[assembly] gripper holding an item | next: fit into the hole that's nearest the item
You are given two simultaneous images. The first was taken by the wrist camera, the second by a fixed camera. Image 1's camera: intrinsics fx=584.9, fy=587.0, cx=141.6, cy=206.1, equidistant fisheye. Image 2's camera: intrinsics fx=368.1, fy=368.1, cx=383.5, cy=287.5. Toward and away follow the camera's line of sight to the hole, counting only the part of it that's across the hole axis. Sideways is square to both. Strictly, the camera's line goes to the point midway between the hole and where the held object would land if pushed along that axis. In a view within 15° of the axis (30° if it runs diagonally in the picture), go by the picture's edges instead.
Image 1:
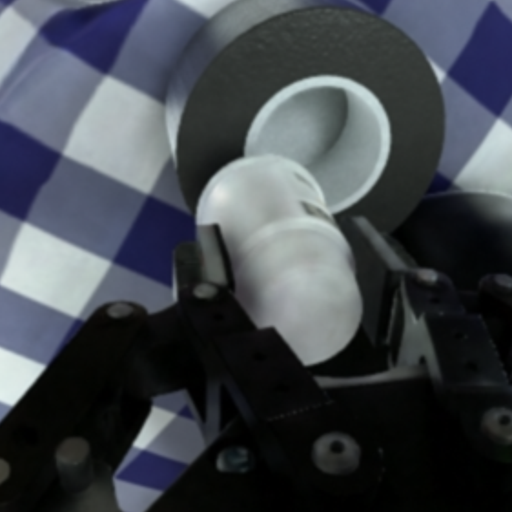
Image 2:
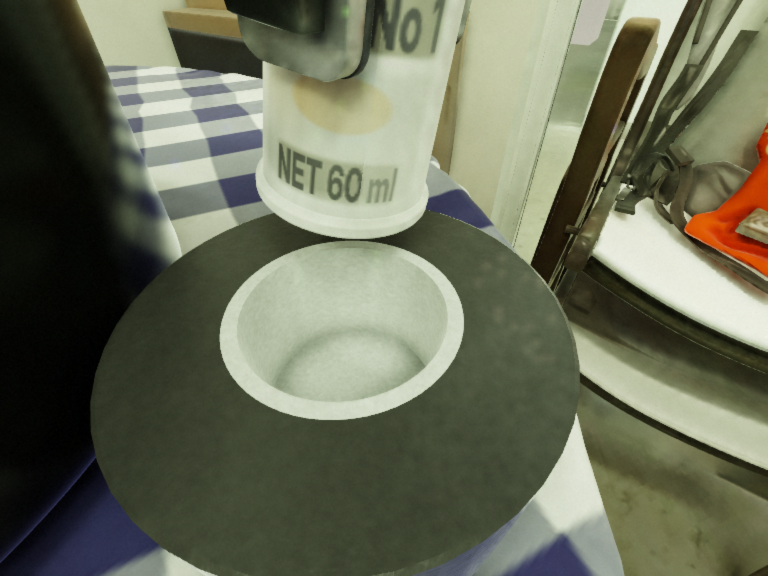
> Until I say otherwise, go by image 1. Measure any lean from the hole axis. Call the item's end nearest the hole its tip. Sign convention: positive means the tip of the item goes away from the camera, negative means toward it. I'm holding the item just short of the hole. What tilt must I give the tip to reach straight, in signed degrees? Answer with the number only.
-10
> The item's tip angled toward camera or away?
away
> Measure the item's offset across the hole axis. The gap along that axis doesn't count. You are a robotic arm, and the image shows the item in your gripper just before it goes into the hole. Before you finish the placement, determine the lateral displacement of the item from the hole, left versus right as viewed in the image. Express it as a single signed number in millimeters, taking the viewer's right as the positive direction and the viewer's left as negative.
-30 mm
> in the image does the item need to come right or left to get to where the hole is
right
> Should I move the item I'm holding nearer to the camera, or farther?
I should move it nearer.
